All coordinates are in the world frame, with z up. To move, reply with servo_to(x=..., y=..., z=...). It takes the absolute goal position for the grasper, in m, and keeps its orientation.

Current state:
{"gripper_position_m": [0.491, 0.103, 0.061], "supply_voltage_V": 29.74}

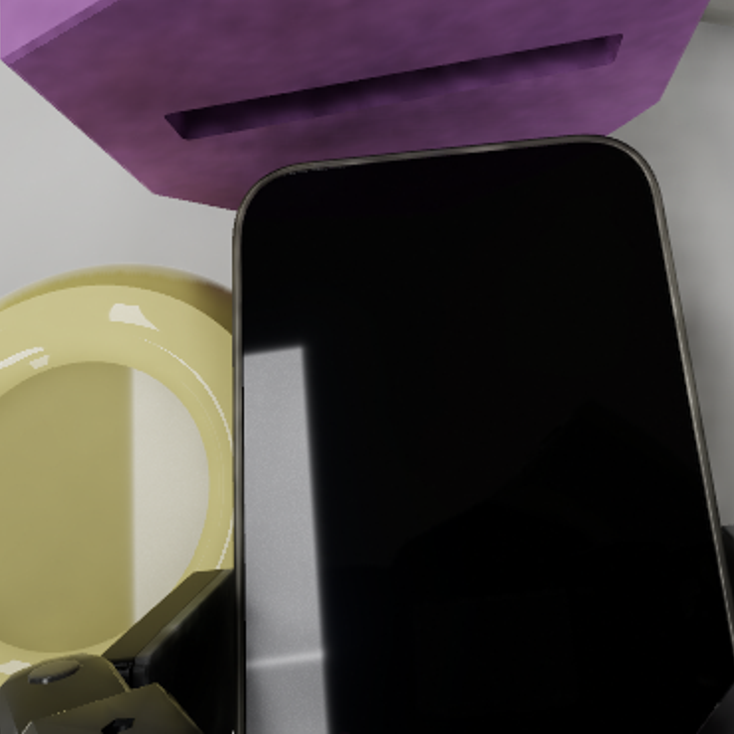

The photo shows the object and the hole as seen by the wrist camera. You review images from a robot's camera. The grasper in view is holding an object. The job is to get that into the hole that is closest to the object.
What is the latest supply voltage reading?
29.74 V
